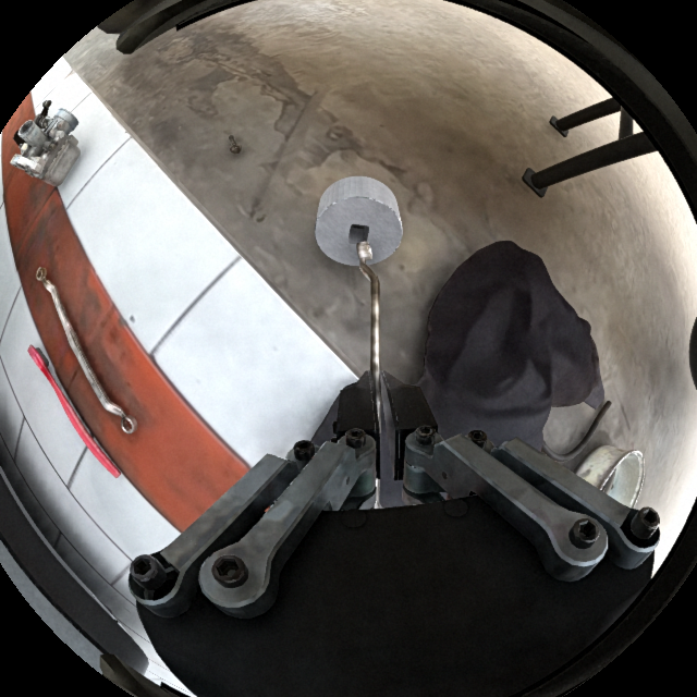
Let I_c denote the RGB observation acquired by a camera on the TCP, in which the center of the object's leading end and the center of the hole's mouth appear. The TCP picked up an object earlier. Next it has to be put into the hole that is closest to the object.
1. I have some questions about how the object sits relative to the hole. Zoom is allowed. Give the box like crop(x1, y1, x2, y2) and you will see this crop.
crop(310, 190, 420, 300)
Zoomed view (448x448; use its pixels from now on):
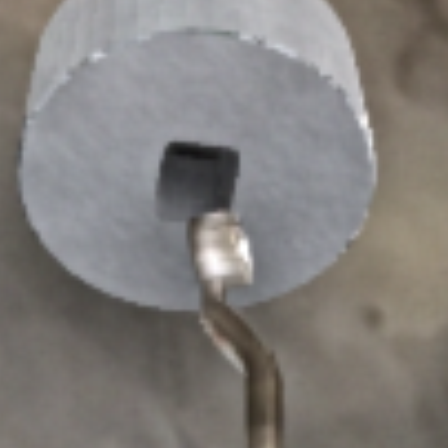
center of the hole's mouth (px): [196, 185]
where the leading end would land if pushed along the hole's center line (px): [216, 183]
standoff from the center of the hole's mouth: 9 mm

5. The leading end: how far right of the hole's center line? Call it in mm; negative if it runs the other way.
3

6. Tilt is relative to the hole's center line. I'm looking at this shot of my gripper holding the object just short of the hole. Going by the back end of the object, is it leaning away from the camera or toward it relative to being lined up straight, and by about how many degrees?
Away from the camera, 16°

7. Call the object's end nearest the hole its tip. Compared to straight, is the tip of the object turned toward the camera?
Yes
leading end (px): [217, 219]

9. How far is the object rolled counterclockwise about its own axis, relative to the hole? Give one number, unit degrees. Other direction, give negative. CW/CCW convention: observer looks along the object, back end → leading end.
23

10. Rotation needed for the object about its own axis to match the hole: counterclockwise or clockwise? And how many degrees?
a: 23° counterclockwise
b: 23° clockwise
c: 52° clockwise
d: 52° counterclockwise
b

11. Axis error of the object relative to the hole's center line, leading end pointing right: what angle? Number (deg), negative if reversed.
0
